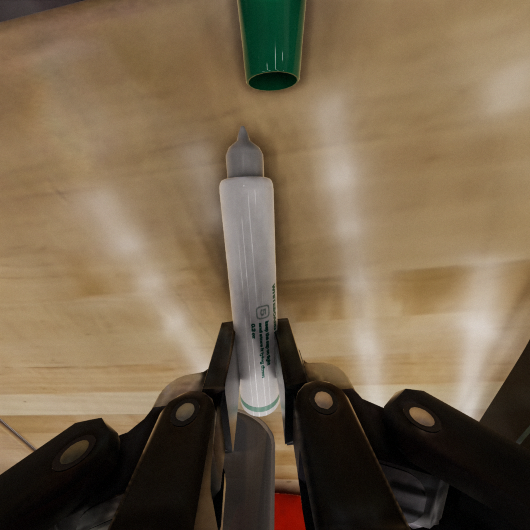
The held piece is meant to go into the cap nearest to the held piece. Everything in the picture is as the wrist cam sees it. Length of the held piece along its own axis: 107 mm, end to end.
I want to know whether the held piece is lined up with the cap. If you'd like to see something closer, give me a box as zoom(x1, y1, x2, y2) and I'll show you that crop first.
zoom(80, 0, 360, 280)
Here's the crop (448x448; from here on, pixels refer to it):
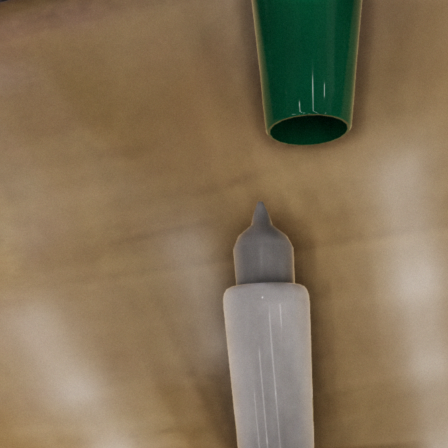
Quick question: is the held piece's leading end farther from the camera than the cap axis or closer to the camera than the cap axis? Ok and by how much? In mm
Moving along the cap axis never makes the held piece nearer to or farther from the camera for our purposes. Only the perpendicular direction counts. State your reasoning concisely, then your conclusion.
Leading end at (260, 202), cap at (308, 131)
Gap along the axis ≈ 10.3 mm
Pushed straight in, it lands at (255, 132)
Its miss has a component of 1.3 px closer to the camera
Scale that way ≈ 2.14 px/mm
Offset = 1.3 / 2.14 = 0.6 mm
Answer: Closer, 0.6 mm
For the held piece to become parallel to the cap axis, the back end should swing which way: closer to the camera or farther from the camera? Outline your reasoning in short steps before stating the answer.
If it were straight, the held piece would be seen about 81° from end-on
It's seen about 72° from end-on
Its back end leans 81 - 72 = 9° closer to the camera, so its leading end points farther from the camera
Answer: Farther
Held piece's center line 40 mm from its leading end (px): (273, 407)
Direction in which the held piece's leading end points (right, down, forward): [-0.04, -0.96, -0.28]
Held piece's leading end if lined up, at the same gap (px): (309, 201)
